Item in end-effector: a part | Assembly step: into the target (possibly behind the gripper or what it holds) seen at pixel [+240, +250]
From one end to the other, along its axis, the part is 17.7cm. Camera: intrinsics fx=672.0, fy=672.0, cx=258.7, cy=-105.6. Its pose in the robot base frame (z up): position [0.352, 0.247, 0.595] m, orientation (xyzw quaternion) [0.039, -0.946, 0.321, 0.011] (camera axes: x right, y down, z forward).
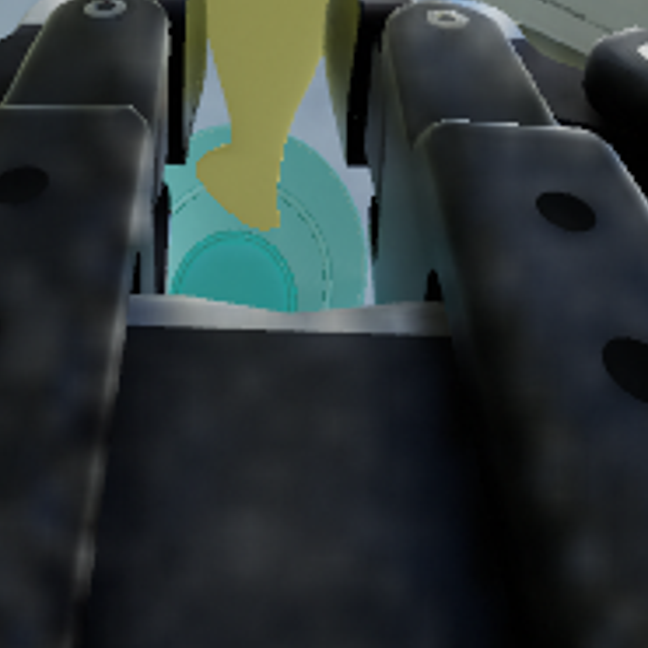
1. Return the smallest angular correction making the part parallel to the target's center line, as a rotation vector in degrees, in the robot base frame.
[0, -1, 0]

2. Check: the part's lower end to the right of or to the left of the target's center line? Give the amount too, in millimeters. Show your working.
Lower end at [261, 228], target at [240, 250]
Gap along the axis ≈ 5.3 mm
Pushed straight in, it lands at [261, 232]
Its miss has a component of 20.4 px to the right
Scale that way ≈ 2.94 px/mm
Offset = 20.4 / 2.94 = 6.9 mm
Answer: Right, 6.9 mm

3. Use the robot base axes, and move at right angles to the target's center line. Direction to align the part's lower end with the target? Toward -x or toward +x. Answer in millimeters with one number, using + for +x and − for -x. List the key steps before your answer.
Move to the right ≈ -7.0 mm, along [-1.00, -0.07, 0.00]
Move toward the bottom of the picture ≈ 5.7 mm, along [-0.07, 1.00, 0.00]
x: -7.0 × -1.0 + 5.7 × -0.07 = 6.6 mm
Answer: 6.6

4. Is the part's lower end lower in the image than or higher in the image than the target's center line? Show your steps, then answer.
Lower end at [261, 228], target at [240, 250]
Gap along the axis ≈ 5.3 mm
Pushed straight in, it lands at [261, 232]
Its miss has a component of 18.6 px toward the top of the picture
Scale that way ≈ 3.26 px/mm
Offset = 18.6 / 3.26 = 5.7 mm
Answer: Higher

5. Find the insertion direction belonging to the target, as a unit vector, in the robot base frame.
[0.00, 0.00, -1.00]

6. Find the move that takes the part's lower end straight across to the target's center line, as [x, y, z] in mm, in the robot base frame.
[6.6, 6.1, 0.0]

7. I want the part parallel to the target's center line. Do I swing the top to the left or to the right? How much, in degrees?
Right, 1°

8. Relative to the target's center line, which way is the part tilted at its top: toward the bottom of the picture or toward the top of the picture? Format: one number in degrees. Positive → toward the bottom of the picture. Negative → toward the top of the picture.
0

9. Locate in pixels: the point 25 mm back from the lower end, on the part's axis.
[264, 210]

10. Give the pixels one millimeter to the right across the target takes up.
3.0

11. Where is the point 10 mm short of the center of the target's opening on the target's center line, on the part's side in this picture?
[241, 244]

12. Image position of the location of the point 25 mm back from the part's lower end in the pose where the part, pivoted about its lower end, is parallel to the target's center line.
[265, 211]

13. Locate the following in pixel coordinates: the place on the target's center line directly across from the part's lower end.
[240, 247]
